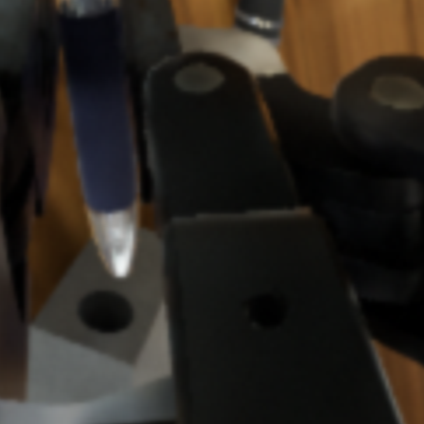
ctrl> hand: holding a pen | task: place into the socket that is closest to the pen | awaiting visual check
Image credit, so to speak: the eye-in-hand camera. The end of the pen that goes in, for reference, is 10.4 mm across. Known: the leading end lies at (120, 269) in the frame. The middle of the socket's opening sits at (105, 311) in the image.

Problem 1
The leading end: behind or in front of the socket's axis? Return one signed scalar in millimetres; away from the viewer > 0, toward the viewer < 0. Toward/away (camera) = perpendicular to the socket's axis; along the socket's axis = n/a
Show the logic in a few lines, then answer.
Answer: Leading end at (120, 269), socket at (105, 311)
Gap along the axis ≈ 11.3 mm
Pushed straight in, it lands at (115, 321)
Its miss has a component of 9.6 px toward the viewer
Scale that way ≈ 3.86 px/mm
Offset = 9.6 / 3.86 = 2.5 mm
Answer: -2.5
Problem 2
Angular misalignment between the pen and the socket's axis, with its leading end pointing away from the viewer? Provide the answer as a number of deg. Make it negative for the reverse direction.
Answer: 10
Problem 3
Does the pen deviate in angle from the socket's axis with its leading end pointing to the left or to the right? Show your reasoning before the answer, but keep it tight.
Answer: Leading end at (120, 269)
50 mm back along its center line: (91, 35)
If it were straight, that would be at (145, 14)
The difference has a component of 50.7 px to the left
At about 5.89 px/mm, that's 50.7 / 5.89 = 8.6 mm
Its rear end leans asin(8.6 / 50) = 10° that way, so its leading end points to the right
Answer: Right
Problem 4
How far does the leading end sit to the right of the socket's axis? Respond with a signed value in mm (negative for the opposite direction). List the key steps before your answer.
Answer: Leading end at (120, 269), socket at (105, 311)
Gap along the axis ≈ 11.3 mm
Pushed straight in, it lands at (115, 321)
Its miss has a component of 10.3 px to the right
Scale that way ≈ 5.21 px/mm
Offset = 10.3 / 5.21 = 2.0 mm
Answer: 2.0
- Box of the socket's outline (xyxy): [77, 290, 134, 332]
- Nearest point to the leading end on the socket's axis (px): (110, 258)
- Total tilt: 14°
